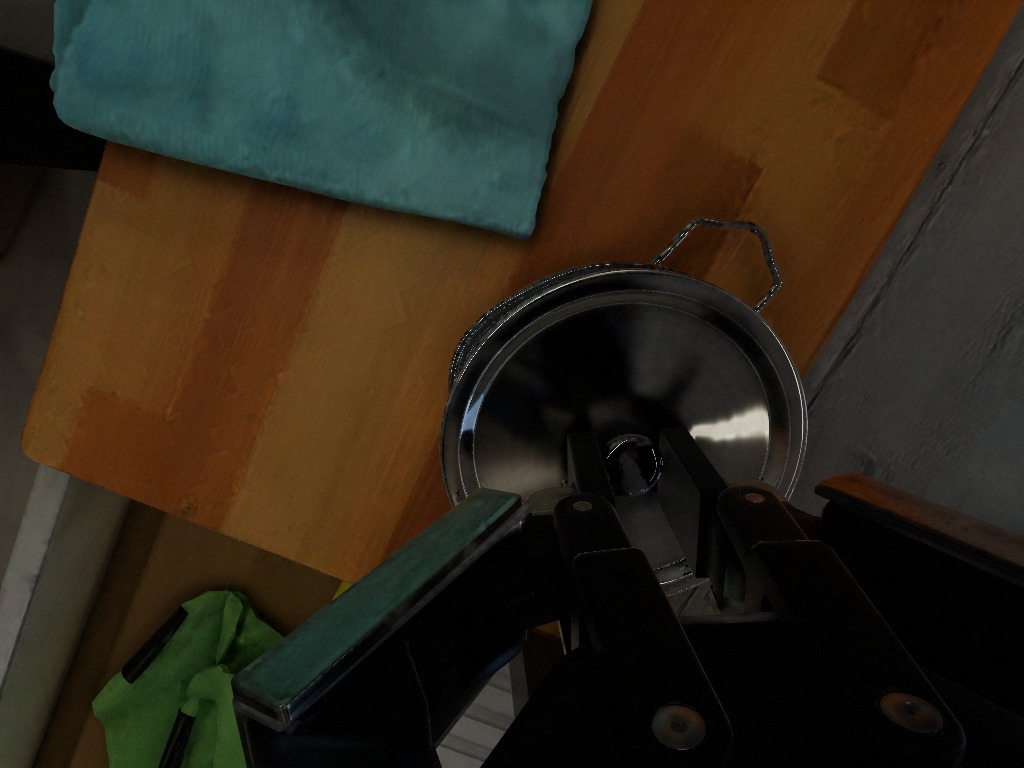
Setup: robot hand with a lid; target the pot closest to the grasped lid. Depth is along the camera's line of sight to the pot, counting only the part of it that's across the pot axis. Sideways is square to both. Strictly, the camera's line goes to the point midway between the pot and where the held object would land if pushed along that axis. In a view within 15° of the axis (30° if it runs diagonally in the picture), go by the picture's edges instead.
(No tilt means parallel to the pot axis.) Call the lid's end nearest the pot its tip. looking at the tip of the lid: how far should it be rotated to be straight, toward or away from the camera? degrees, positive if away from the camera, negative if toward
+4°

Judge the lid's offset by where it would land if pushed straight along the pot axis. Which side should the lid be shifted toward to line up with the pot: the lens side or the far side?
the far side

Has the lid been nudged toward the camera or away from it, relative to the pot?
Toward it

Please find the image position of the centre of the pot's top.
(609, 417)

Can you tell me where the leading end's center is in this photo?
(621, 448)

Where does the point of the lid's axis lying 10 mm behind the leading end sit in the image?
(629, 464)

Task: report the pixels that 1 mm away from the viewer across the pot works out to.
3.0

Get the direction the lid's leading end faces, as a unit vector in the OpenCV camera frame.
[-0.03, -0.34, 0.94]

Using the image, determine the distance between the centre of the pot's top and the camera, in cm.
20.5 cm

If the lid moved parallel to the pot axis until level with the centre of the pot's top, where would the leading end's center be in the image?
(605, 416)

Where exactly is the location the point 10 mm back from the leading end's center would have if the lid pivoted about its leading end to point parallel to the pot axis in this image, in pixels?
(629, 462)
